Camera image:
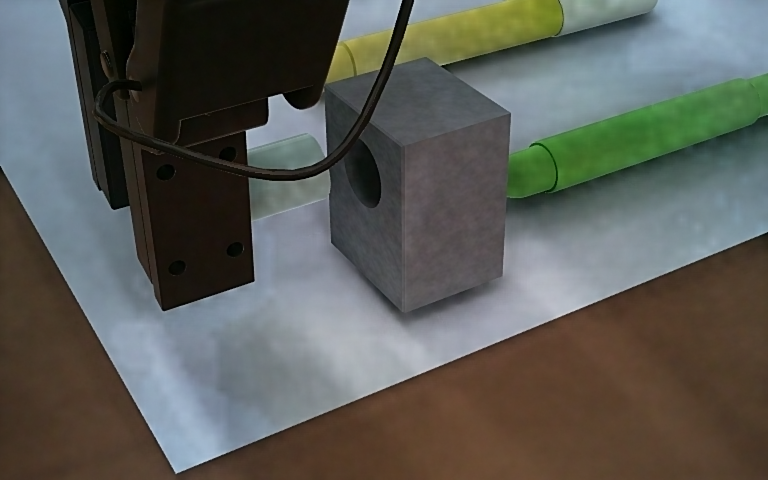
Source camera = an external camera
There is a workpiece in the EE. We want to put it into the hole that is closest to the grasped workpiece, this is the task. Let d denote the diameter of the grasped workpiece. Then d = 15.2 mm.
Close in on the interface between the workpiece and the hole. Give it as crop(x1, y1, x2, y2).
crop(200, 30, 420, 250)
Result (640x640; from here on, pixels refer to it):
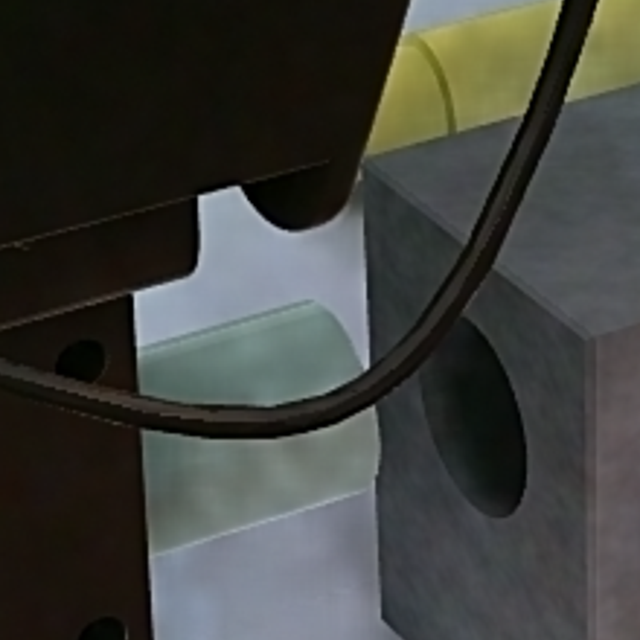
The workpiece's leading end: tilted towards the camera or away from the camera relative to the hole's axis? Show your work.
If it were straight, the workpiece would be seen about 67° from end-on
It's seen about 70° from end-on
Its rear end leans 70 - 67 = 3° away from the camera, so its leading end points towards the camera
Answer: towards
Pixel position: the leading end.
[337, 395]
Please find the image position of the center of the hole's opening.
[471, 415]
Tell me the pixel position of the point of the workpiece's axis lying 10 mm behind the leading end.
[217, 431]
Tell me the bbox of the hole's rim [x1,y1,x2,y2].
[418, 310, 526, 517]
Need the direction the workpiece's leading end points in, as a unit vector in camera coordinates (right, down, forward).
[0.88, -0.29, 0.37]
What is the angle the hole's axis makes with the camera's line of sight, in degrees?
65°
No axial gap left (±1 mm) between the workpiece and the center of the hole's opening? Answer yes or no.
no
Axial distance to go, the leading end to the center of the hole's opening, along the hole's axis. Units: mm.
10.2 mm
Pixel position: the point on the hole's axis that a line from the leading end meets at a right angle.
[355, 451]
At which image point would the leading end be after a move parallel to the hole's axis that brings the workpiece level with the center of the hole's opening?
[454, 360]
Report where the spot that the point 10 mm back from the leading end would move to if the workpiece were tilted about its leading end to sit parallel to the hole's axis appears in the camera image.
[219, 431]
